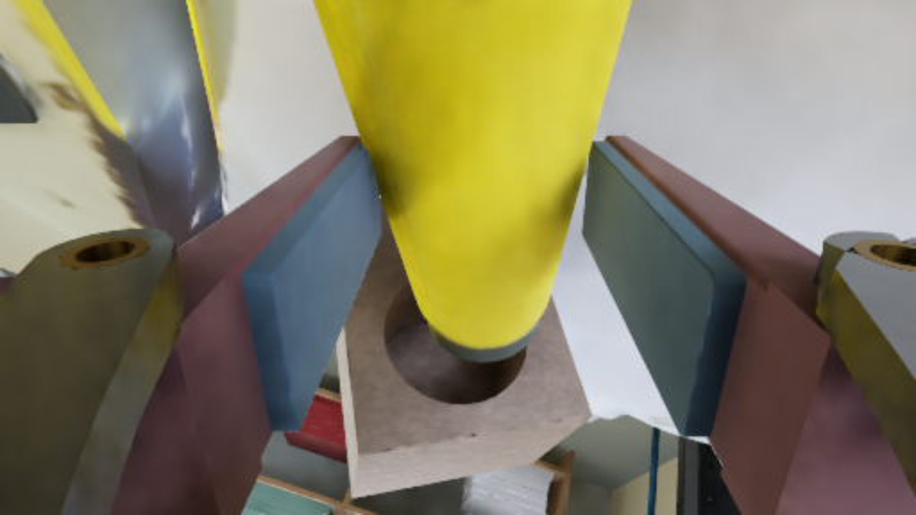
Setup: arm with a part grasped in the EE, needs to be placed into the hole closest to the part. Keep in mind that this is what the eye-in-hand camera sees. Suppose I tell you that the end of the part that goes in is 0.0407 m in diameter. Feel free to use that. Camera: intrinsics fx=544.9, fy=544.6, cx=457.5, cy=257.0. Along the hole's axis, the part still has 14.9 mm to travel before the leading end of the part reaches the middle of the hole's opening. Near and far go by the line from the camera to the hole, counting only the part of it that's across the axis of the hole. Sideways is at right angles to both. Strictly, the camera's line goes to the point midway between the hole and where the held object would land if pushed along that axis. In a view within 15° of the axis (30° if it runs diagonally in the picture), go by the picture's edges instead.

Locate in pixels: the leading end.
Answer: [483, 313]
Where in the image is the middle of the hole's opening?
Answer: [456, 332]
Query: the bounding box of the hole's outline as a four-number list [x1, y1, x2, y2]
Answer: [383, 270, 526, 404]
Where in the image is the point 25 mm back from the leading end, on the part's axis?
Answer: [481, 255]
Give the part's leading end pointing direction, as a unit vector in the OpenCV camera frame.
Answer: [0.05, 0.65, 0.75]
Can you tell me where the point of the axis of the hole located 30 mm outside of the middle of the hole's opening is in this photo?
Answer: [478, 283]
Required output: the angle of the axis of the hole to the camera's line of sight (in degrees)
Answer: 28
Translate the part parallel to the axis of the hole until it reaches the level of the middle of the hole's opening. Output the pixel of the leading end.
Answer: [472, 335]
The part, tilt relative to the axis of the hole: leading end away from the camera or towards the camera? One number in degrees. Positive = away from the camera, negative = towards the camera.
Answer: -1
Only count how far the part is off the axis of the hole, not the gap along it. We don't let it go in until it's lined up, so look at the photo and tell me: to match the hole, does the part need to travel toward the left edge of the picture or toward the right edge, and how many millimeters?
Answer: Toward the left edge, 4.6 mm
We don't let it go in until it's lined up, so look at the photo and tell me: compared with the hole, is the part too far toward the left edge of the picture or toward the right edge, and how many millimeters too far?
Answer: Toward the right edge, 4.6 mm
